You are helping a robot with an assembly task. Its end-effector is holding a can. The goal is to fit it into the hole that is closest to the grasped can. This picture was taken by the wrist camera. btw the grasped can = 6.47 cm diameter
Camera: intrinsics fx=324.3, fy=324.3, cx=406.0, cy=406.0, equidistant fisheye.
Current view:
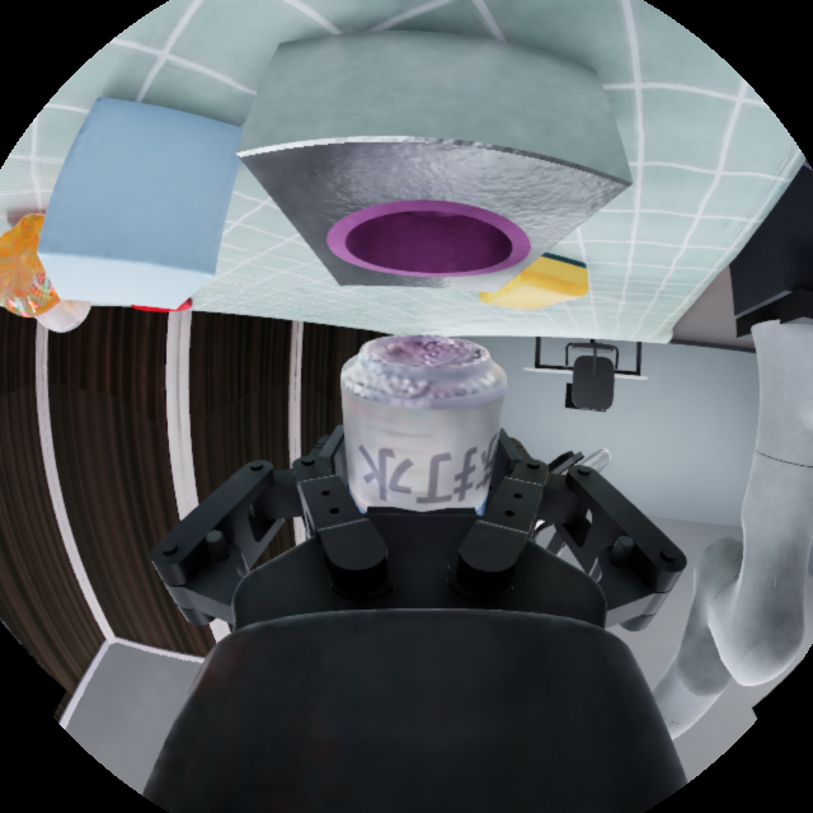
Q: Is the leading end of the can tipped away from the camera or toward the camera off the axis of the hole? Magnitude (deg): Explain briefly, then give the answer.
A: If it were straight, the can would be seen about 86° from end-on
It's seen about 104° from end-on
Its rear end leans 104 - 86 = 18° away from the camera, so its leading end points toward the camera
Final answer: 18° toward
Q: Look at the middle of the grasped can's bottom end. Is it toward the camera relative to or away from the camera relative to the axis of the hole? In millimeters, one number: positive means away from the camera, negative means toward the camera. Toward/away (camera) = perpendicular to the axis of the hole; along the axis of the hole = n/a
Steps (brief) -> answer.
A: Leading end at [425, 347], hole at [428, 249]
Gap along the axis ≈ 41.3 mm
Pushed straight in, it lands at [428, 245]
Its miss has a component of 3.3 px toward the camera
Scale that way ≈ 0.9 px/mm
Offset = 3.3 / 0.9 = 3.7 mm
Final answer: -3.7
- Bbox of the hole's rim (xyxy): [345, 211, 512, 273]
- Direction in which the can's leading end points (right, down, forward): [0.02, -0.91, -0.42]
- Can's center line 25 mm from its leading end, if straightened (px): [422, 412]
